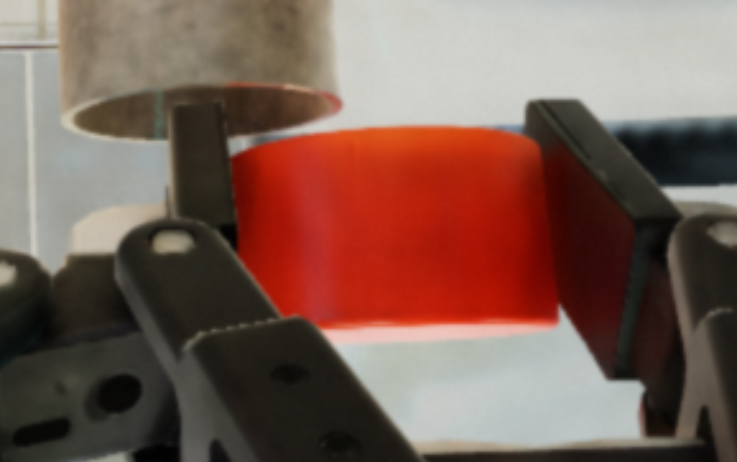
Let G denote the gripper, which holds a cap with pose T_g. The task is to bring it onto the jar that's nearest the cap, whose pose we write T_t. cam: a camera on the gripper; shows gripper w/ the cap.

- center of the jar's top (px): (201, 115)
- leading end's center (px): (376, 159)
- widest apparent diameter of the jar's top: 283 px
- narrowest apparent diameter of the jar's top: 57 px
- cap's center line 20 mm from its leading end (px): (388, 308)
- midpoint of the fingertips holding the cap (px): (366, 155)
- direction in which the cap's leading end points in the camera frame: [-0.03, -0.96, 0.27]
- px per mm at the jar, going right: 7.5
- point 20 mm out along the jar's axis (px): (210, 267)
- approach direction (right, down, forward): [-0.05, -0.97, 0.25]
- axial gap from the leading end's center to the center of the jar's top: 6.1 mm
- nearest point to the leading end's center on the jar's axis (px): (204, 161)
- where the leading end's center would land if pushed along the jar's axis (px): (372, 115)
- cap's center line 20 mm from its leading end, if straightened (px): (391, 308)

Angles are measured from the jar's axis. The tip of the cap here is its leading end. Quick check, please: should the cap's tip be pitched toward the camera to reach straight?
Yes

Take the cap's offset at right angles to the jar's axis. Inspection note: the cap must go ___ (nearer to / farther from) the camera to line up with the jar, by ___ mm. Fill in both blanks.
Nearer to, 8.0 mm

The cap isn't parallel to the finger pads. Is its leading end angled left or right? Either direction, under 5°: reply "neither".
neither
